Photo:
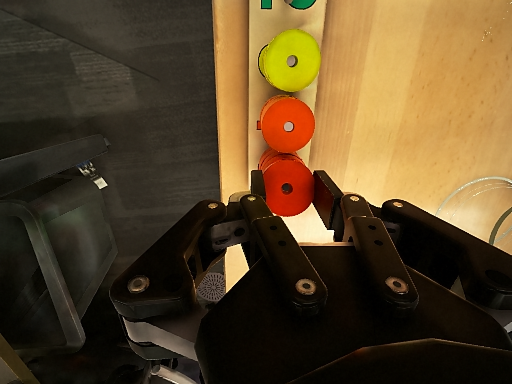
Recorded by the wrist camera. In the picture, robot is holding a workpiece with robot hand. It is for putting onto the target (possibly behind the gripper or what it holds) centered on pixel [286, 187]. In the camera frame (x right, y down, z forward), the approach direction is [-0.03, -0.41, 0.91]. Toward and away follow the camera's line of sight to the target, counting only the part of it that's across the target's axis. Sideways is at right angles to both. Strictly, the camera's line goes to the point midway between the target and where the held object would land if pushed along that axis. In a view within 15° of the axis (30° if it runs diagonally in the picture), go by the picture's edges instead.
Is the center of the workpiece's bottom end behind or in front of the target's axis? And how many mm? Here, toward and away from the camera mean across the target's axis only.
in front, 3.9 mm
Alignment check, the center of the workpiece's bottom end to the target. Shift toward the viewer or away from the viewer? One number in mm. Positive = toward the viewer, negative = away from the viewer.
-3.9
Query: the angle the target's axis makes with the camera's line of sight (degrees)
25°
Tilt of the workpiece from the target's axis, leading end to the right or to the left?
left
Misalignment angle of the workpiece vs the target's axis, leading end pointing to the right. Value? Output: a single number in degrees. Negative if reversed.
-8
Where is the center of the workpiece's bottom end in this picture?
(285, 187)
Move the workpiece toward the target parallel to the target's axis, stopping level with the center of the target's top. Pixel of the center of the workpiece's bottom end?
(283, 182)
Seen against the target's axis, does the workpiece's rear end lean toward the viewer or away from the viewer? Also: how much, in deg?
toward, 17°
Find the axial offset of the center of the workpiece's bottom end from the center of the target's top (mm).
8.2 mm
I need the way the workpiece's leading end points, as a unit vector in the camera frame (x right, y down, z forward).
[-0.06, -0.10, 0.99]
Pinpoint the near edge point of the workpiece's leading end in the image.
(274, 162)
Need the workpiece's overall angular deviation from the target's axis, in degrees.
19°
